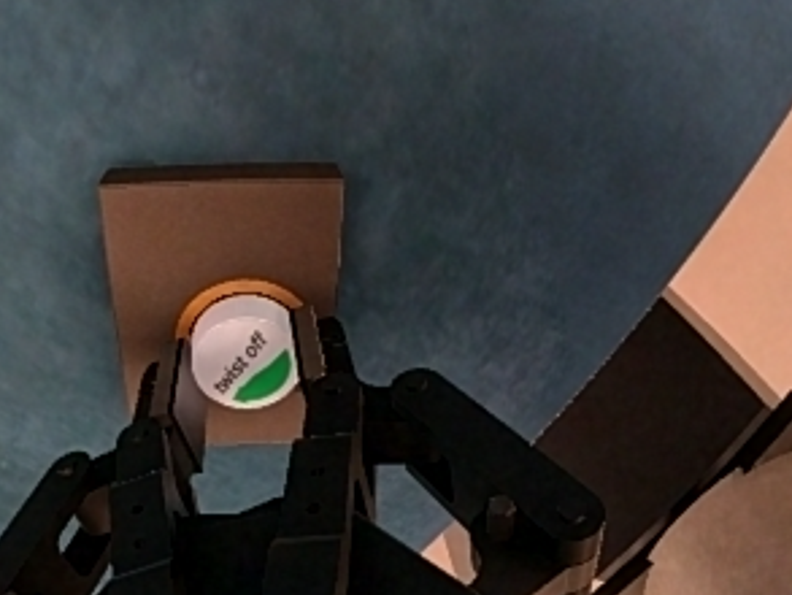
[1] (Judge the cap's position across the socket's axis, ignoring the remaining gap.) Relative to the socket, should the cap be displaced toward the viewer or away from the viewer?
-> Away from the viewer

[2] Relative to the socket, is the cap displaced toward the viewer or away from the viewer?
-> Toward the viewer

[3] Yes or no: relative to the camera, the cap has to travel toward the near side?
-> No
